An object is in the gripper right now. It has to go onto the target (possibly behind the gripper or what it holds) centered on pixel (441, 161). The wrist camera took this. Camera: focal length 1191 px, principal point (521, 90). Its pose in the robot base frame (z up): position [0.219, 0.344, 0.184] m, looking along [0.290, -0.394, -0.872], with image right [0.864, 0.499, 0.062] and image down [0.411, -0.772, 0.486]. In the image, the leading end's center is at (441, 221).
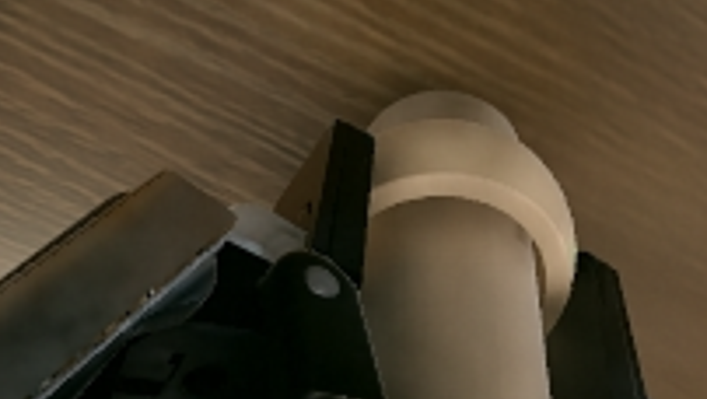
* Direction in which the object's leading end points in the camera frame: [-0.05, -0.49, 0.87]
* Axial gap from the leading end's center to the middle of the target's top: 22 mm
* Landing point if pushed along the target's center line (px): (441, 152)
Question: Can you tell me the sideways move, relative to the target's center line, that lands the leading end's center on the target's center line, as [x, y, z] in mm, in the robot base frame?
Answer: [0.9, -1.7, 0.0]
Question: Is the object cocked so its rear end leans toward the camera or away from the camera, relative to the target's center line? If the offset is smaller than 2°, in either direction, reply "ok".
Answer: ok
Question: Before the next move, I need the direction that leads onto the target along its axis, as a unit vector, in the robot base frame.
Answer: [0.00, 0.00, -1.00]
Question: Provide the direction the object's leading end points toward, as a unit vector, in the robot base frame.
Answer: [0.00, 0.01, -1.00]
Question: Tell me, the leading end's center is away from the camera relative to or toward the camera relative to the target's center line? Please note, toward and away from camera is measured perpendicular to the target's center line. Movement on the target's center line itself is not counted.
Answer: Toward
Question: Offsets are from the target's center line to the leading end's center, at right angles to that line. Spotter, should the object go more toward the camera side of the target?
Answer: No
